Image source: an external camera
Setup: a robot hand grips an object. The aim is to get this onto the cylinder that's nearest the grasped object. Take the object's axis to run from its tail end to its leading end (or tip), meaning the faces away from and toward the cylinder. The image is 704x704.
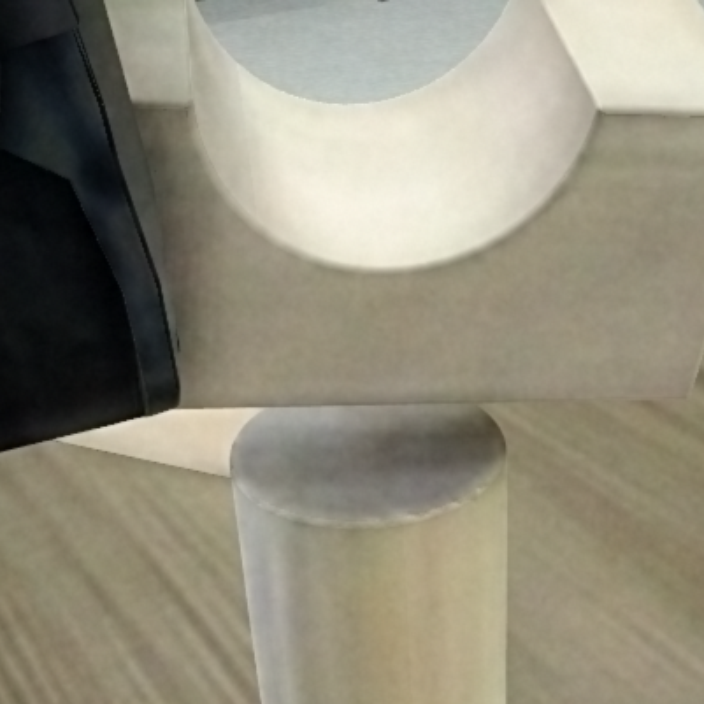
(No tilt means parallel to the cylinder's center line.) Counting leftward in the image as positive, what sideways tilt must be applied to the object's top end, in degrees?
8°
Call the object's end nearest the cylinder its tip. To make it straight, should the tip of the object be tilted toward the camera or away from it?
The tip should be tilted 11° toward the camera.
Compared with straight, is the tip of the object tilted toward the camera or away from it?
The tip is tilted 11° away from the camera.
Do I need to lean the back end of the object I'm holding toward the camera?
No.
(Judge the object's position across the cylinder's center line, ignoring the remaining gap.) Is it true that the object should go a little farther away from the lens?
Yes
